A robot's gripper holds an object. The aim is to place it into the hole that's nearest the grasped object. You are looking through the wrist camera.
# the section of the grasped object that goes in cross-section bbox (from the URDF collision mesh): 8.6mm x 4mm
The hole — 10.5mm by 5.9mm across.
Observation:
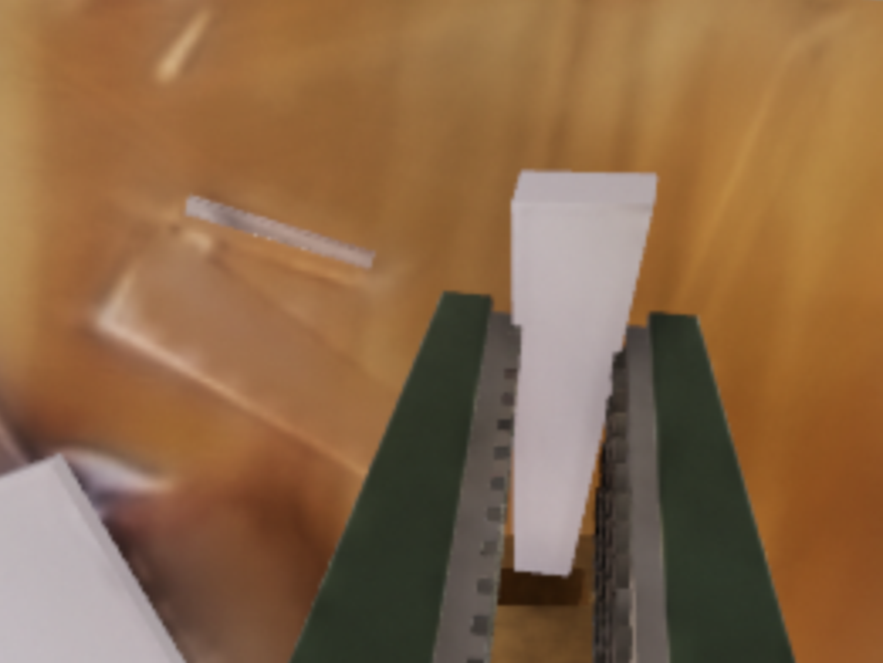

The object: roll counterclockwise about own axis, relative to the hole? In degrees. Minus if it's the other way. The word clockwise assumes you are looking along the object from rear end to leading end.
-11.7
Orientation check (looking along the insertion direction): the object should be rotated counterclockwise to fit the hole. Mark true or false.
True
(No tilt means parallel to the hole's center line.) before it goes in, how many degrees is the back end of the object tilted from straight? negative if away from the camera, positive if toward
+10.6°
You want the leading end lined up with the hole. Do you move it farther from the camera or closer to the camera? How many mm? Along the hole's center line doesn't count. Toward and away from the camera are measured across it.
0 mm
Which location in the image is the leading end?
(544, 560)
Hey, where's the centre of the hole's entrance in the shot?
(541, 587)
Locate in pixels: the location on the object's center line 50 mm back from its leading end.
(575, 233)
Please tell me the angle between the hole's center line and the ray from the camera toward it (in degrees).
43.6 degrees
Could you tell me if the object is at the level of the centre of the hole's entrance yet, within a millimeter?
No
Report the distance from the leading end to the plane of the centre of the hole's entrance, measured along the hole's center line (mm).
5 mm
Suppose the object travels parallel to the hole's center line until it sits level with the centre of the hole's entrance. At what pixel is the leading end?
(540, 589)
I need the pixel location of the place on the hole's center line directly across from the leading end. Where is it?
(544, 558)
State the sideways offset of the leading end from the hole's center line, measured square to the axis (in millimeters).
0 mm
